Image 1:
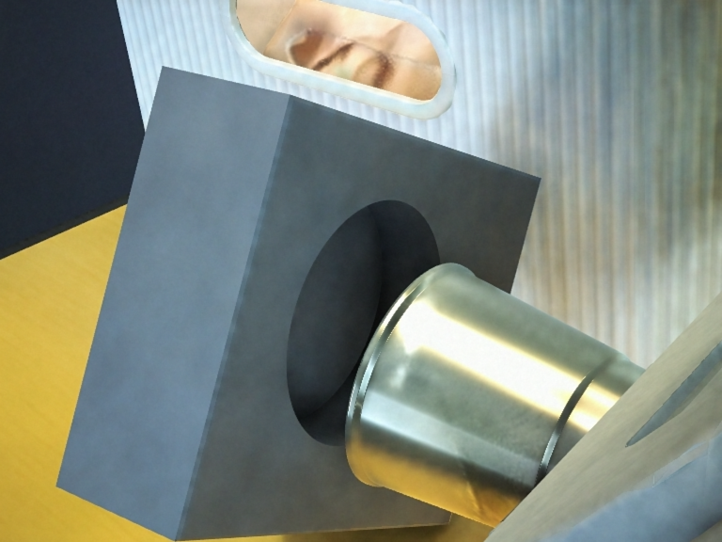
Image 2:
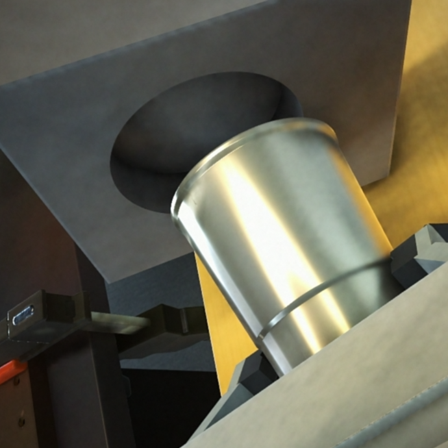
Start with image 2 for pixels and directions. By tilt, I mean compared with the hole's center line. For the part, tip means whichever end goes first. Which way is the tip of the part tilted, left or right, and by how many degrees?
Left, 5 degrees
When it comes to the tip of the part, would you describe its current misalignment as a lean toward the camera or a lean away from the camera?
Toward
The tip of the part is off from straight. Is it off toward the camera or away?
toward
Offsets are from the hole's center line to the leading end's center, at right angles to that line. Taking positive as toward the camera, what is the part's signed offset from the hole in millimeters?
-11.3 mm
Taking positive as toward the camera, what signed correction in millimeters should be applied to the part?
+11.3 mm
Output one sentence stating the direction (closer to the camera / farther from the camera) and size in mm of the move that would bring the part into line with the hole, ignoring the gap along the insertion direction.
Move it 11.3 mm closer to the camera.
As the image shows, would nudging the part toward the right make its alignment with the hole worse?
Yes
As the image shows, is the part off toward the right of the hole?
Yes
